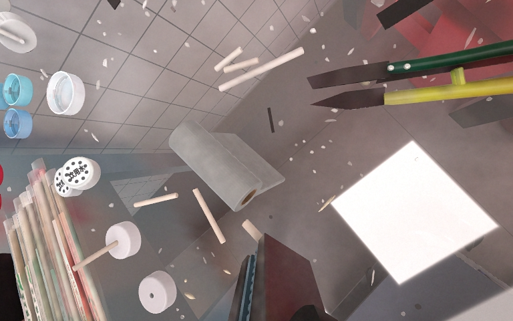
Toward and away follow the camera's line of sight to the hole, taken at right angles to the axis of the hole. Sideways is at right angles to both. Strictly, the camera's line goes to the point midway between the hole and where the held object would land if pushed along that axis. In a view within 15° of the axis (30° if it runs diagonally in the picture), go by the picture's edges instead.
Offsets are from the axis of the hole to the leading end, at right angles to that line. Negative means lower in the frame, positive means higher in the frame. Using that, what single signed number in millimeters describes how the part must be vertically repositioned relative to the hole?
+10 mm
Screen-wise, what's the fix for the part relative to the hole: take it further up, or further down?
Take it further up on the screen.
